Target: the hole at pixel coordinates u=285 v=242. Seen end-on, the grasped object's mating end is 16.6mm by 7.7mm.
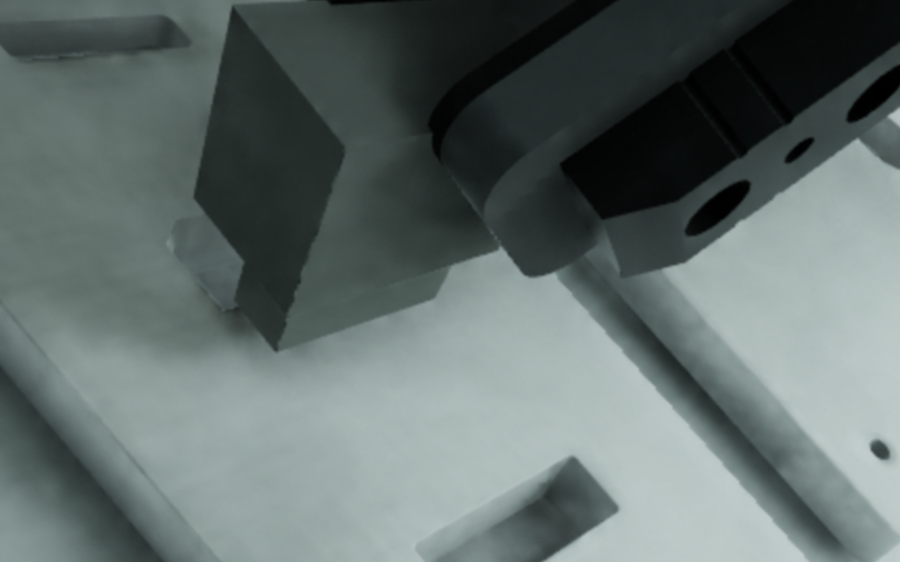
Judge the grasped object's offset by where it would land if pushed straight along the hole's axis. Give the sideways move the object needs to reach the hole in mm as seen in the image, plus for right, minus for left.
-5.0 mm
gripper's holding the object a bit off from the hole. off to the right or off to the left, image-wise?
to the right
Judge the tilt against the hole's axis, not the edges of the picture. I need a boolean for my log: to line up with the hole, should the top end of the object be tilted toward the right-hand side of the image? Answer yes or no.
no
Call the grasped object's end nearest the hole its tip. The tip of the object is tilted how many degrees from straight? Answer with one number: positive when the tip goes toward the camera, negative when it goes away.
-3°
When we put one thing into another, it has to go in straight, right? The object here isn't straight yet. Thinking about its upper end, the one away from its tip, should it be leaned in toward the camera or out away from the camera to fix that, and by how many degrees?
Out away from the camera, 3 degrees.
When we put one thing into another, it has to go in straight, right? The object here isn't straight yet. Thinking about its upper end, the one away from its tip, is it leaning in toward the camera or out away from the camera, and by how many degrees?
In toward the camera, 3 degrees.
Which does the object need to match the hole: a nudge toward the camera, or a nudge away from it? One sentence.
It needs a nudge away from the camera.
